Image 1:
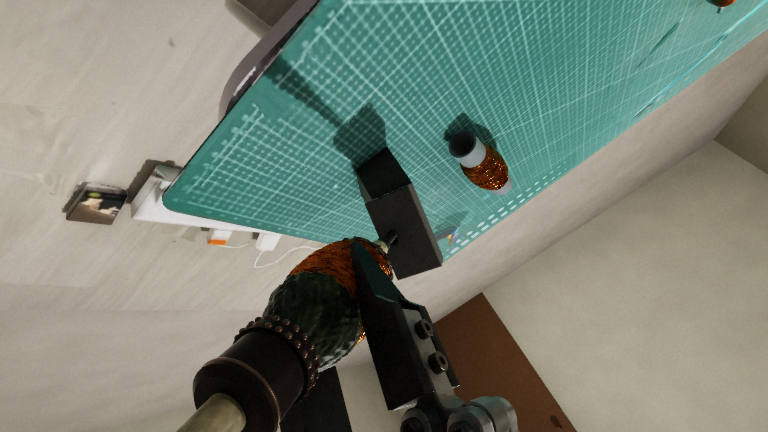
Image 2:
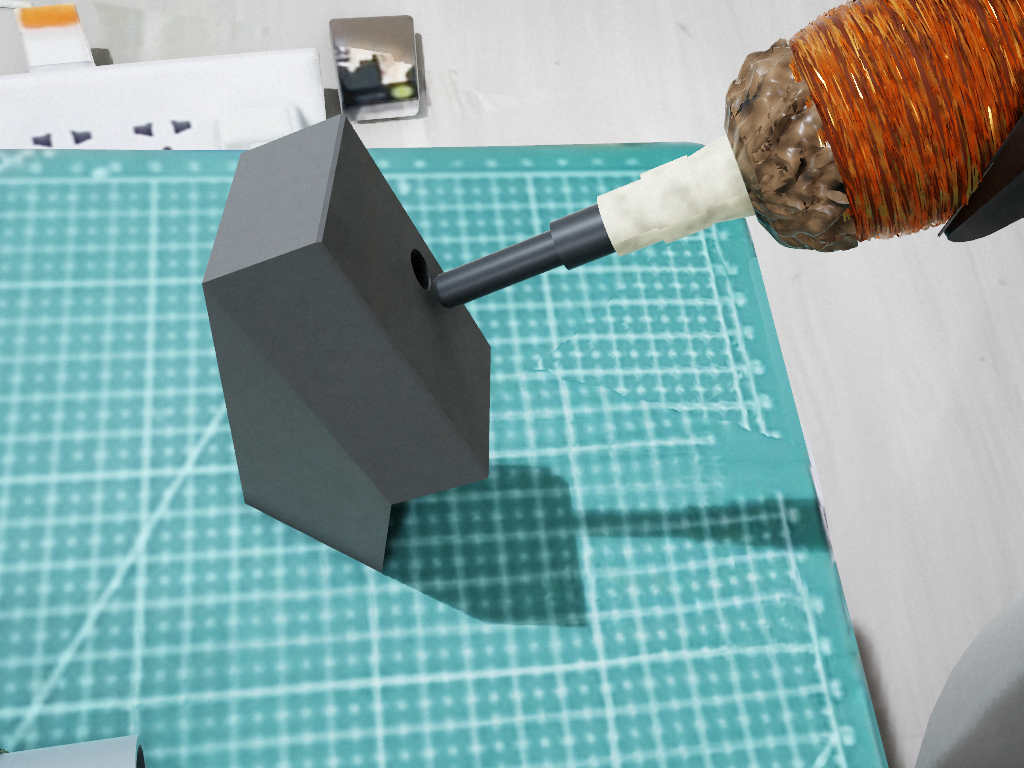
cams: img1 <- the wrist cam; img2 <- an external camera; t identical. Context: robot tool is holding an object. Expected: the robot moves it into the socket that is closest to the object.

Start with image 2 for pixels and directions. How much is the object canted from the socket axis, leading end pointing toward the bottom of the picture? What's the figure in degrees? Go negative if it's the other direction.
3
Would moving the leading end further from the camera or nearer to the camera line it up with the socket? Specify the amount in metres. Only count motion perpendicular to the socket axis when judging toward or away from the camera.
0.0005 m nearer
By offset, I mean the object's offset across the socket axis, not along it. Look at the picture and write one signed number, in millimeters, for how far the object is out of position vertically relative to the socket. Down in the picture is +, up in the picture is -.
+5.1 mm
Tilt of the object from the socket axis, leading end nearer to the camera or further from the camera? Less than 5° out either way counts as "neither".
neither
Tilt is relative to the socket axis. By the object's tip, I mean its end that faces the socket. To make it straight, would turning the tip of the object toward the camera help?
No
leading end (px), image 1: (392, 233)
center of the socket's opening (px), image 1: (392, 240)
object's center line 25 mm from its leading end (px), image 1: (382, 245)
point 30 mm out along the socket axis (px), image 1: (381, 253)
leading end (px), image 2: (440, 293)
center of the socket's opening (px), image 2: (420, 269)
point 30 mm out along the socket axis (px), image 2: (581, 215)
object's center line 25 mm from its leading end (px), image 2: (570, 241)
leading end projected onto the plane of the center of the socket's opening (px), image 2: (431, 296)
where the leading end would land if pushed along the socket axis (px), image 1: (393, 232)
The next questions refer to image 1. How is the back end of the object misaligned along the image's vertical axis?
Tilted down
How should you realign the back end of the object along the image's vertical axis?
Tilt it up
